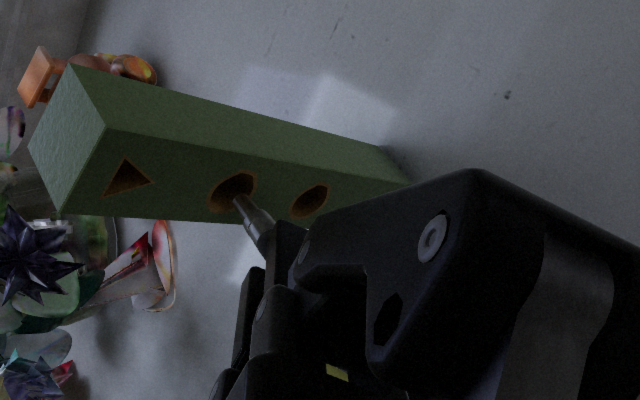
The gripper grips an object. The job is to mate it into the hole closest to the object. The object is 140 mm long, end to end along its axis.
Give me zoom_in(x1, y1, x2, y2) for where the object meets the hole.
zoom_in(200, 140, 300, 240)
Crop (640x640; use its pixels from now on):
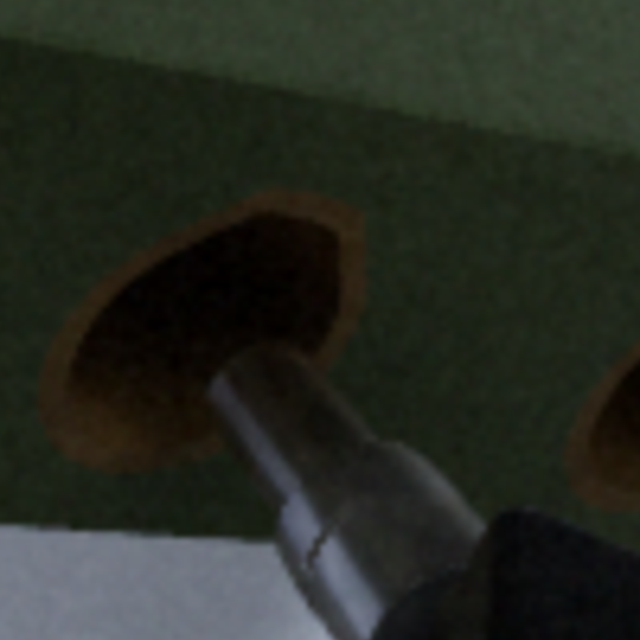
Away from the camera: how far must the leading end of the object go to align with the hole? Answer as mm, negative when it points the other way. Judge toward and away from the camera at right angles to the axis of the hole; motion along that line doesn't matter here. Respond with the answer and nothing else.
-2.1
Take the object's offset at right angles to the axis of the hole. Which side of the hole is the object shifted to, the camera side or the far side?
The far side, 2.1 mm.
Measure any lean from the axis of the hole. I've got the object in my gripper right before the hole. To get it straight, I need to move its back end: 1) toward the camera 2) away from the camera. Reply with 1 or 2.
2
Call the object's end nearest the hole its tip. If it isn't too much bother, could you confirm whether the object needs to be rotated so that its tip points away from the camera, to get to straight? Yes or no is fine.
No
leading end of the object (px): [258, 388]
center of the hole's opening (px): [212, 333]
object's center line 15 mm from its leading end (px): [390, 557]
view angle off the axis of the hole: 54°
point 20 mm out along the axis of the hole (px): [408, 613]
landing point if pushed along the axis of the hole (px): [231, 349]
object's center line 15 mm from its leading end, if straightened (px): [404, 597]
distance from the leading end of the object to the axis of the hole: 2.1 mm
